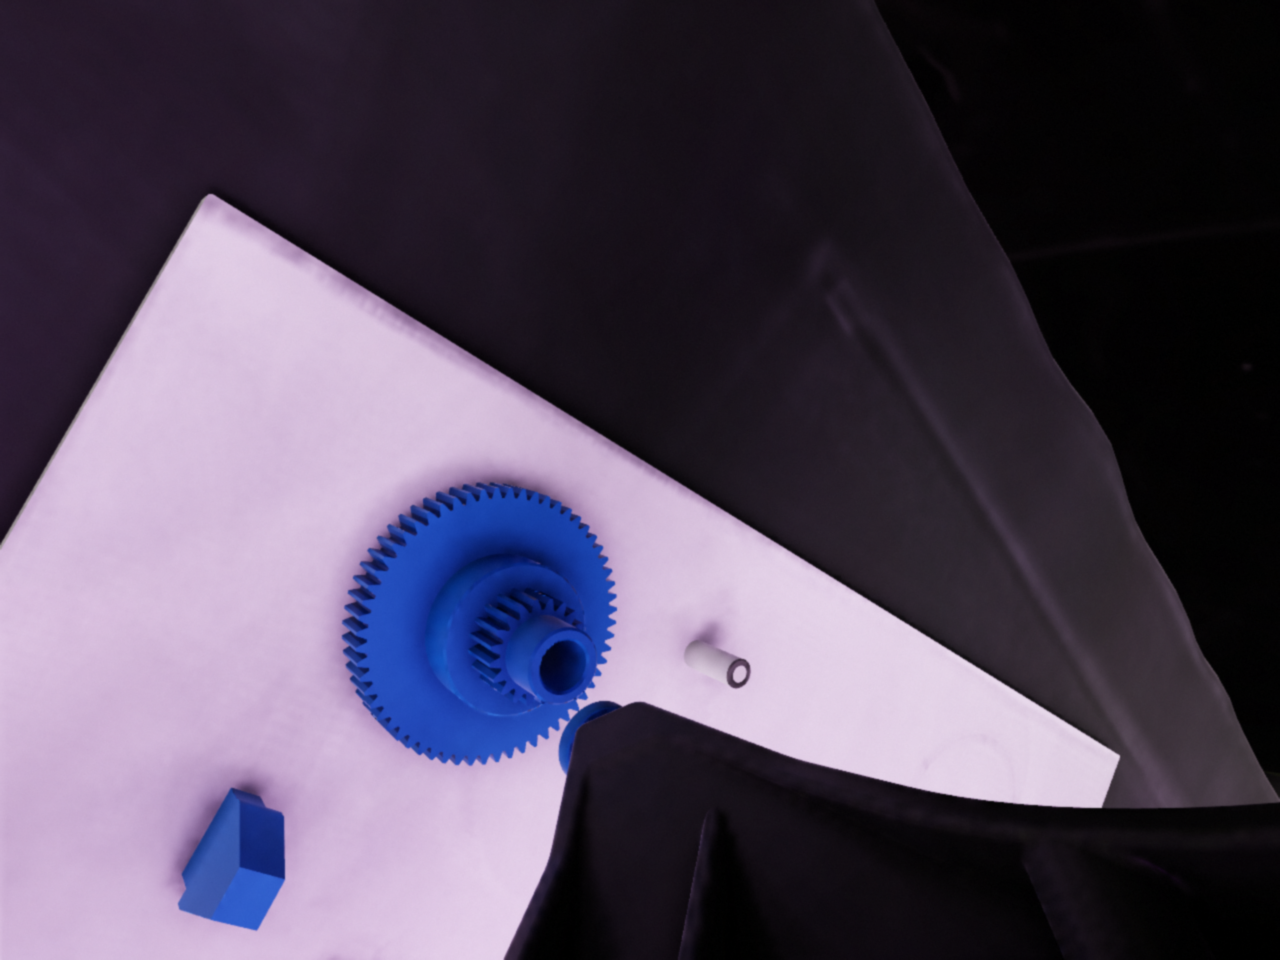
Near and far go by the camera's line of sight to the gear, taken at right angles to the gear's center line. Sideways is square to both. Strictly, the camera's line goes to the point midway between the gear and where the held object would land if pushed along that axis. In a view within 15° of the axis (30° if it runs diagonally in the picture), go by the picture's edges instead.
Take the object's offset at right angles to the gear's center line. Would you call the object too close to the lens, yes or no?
Yes
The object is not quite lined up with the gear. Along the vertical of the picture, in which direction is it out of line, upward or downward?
Downward
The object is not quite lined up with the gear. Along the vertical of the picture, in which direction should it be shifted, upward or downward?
Upward
